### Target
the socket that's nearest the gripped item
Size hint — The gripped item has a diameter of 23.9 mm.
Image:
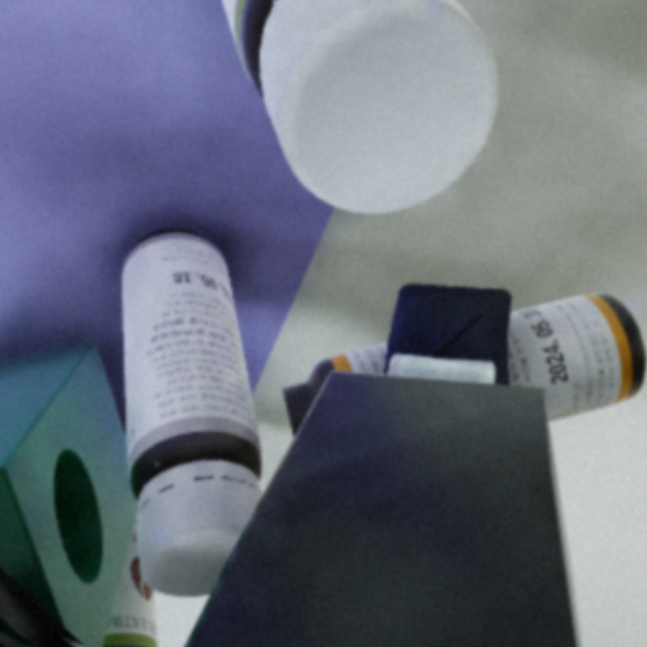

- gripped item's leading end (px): [291, 427]
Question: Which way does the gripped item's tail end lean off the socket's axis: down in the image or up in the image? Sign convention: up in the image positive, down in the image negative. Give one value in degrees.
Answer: +0.3
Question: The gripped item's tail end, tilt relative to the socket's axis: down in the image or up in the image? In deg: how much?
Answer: 0.3 degrees up
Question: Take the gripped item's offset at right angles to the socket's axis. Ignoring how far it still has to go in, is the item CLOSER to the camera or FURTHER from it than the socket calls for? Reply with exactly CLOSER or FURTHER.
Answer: CLOSER
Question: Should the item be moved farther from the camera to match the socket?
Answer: Yes
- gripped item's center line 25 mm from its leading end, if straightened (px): [412, 397]
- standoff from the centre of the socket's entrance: 43.0 mm
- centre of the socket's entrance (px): [80, 515]
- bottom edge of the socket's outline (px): [93, 583]
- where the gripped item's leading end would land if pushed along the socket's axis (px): [70, 482]
